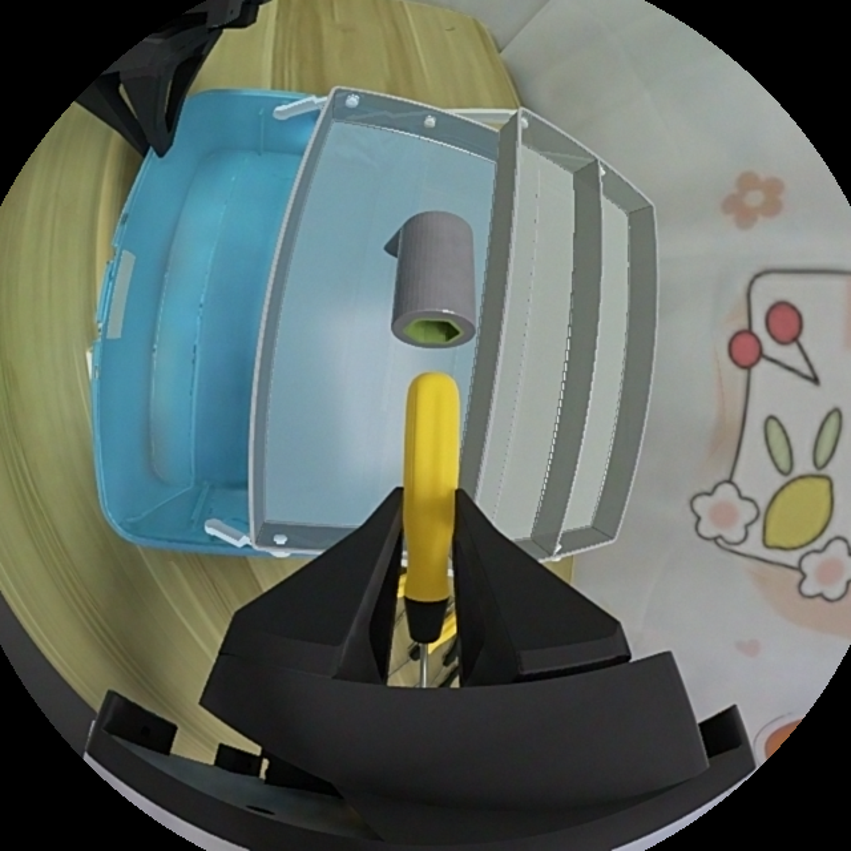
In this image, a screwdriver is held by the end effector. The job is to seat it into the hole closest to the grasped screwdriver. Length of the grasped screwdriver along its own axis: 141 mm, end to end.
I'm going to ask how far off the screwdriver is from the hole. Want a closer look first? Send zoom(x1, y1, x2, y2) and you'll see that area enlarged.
zoom(240, 290, 530, 580)
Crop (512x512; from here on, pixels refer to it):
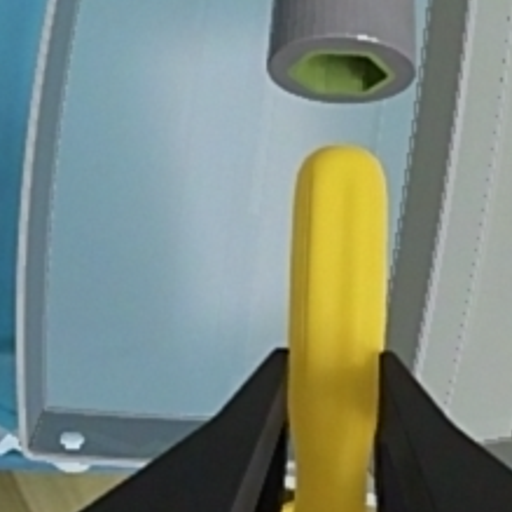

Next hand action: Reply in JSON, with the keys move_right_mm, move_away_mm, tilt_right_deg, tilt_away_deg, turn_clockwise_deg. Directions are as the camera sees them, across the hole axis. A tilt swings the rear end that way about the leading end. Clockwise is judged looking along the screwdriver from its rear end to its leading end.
{"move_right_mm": -0.5, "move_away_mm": 1.7, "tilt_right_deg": 0, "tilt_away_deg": -2, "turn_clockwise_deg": 0}

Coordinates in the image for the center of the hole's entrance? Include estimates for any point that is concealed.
(341, 74)

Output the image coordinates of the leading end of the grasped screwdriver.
(341, 149)

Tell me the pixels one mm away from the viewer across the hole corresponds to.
2.1

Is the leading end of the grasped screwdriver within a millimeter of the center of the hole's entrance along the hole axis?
no

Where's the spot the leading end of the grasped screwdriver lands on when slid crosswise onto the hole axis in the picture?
(338, 152)

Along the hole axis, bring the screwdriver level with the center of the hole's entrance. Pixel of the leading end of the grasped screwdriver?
(343, 70)

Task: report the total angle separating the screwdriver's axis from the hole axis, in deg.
2
